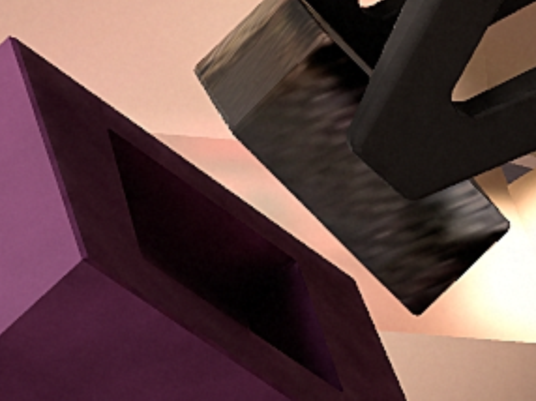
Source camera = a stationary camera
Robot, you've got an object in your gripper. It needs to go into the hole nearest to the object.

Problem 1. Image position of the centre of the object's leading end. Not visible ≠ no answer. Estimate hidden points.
[300, 192]
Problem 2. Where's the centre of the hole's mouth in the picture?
[223, 259]
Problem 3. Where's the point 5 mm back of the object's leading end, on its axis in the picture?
[325, 170]
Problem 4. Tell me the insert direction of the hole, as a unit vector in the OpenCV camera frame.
[-0.70, 0.66, 0.27]
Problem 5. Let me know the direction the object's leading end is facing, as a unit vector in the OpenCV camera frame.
[-0.72, 0.69, 0.08]
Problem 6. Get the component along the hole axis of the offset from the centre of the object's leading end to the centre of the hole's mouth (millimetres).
16.1 mm
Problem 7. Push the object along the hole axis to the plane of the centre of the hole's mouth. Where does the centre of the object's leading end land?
[223, 261]
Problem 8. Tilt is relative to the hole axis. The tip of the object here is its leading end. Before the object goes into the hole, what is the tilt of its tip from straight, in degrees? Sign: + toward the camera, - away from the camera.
+11.3°
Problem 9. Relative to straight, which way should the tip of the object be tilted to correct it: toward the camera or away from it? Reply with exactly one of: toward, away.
away
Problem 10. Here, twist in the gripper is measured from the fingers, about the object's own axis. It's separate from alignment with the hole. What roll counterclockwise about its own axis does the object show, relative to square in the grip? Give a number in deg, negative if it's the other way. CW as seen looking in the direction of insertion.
-0.4
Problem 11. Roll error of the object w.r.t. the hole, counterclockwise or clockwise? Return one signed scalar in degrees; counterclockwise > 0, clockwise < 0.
-10.9
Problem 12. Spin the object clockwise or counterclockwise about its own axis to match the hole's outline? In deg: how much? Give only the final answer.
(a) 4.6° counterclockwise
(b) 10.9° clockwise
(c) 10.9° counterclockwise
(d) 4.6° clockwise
c
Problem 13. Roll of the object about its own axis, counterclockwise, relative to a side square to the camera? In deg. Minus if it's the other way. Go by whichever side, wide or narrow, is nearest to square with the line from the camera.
27.2
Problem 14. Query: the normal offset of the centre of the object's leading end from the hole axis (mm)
0.8 mm
